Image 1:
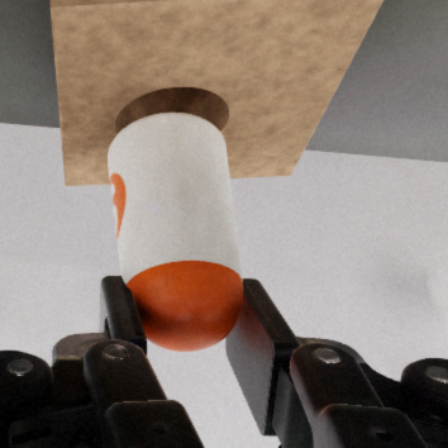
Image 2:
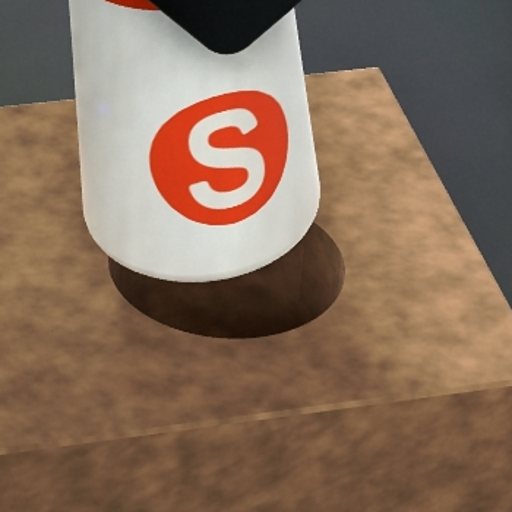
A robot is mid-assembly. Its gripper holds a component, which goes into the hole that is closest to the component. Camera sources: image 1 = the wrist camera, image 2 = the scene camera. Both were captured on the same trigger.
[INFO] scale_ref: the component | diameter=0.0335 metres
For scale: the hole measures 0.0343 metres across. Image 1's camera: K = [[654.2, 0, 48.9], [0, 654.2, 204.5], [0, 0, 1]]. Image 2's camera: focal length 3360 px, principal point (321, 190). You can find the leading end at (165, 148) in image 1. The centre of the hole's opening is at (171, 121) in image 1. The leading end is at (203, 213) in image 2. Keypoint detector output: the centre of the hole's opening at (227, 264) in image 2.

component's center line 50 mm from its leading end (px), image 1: (184, 303)
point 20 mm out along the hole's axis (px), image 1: (178, 178)
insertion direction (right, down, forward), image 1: [-0.02, -0.89, 0.46]
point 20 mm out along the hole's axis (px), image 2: (235, 152)
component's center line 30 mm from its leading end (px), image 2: (185, 44)
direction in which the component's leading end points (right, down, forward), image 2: [0.06, 0.77, 0.64]
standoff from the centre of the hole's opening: 12.7 mm
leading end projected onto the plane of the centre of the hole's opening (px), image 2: (198, 284)
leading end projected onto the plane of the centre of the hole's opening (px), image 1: (160, 112)

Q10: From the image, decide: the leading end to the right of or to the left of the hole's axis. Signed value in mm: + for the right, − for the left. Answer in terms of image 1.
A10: -2.8

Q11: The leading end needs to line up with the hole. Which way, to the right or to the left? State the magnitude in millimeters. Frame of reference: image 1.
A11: right, 2.8 mm

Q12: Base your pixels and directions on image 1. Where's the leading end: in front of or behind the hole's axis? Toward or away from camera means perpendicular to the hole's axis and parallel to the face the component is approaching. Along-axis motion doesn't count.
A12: in front

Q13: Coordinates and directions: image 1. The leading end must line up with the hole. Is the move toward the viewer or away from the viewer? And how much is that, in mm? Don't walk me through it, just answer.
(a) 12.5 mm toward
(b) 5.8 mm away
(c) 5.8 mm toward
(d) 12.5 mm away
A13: b

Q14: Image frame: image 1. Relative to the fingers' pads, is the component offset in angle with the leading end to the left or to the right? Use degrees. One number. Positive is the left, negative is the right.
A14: 1

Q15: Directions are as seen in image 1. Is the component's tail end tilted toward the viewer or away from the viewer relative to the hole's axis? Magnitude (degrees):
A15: toward, 9 degrees
